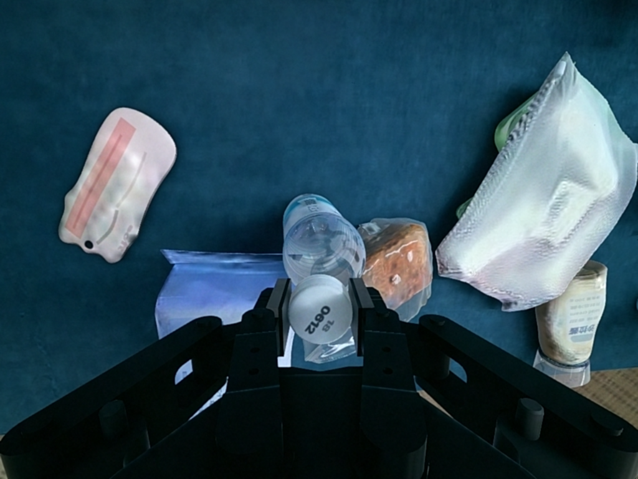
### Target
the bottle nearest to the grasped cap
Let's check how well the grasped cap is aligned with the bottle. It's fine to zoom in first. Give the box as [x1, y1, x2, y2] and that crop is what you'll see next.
[230, 240, 380, 390]
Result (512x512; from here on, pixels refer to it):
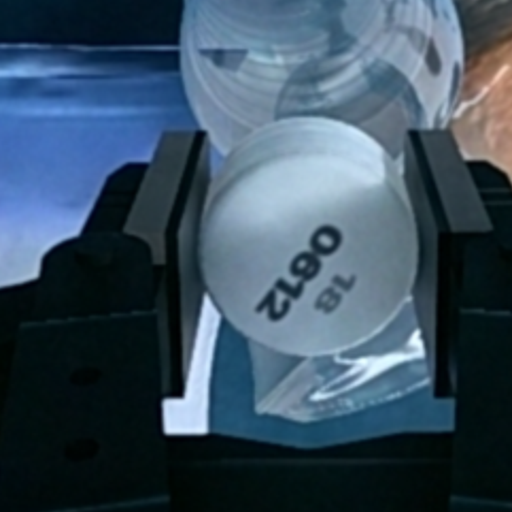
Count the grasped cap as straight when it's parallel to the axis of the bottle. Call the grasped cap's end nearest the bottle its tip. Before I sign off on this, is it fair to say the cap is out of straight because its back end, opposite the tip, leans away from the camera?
No
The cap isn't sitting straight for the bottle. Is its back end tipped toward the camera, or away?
Toward
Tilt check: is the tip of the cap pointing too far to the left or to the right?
right
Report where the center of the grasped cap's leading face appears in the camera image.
(307, 209)
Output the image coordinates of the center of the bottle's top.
(362, 155)
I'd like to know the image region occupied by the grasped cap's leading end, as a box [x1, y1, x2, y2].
[206, 114, 407, 301]
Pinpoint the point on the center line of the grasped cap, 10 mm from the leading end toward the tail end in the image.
(307, 239)
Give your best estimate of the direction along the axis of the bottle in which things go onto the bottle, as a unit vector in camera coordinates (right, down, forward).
[-0.13, -0.30, 0.95]
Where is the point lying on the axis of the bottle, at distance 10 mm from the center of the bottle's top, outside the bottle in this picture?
(374, 185)
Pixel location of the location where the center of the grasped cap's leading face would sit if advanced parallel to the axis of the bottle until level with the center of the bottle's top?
(297, 173)
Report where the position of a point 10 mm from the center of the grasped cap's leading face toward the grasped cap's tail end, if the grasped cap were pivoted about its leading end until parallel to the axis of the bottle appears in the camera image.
(316, 245)
